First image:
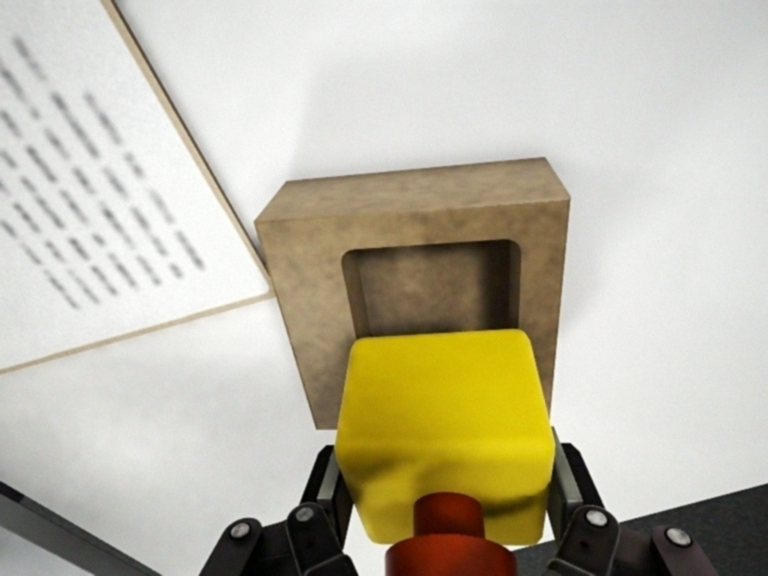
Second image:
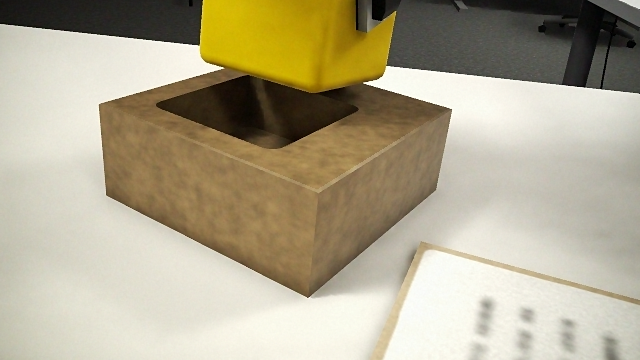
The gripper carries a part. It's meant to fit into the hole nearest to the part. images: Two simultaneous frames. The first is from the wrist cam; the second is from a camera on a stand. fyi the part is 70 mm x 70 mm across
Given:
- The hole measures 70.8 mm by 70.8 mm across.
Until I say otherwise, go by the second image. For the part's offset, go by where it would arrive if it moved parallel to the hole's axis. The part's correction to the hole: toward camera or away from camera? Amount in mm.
Toward camera, 24.1 mm.

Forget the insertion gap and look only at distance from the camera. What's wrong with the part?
Too far from the camera.

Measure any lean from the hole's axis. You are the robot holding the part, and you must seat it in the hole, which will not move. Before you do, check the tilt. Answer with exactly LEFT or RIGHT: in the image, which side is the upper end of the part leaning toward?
RIGHT

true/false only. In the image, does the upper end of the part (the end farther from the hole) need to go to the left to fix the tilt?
true

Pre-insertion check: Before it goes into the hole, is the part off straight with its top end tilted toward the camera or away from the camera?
Its top end is tilted 6° away from the camera.

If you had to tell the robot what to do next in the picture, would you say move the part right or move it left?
I'd say move it left.
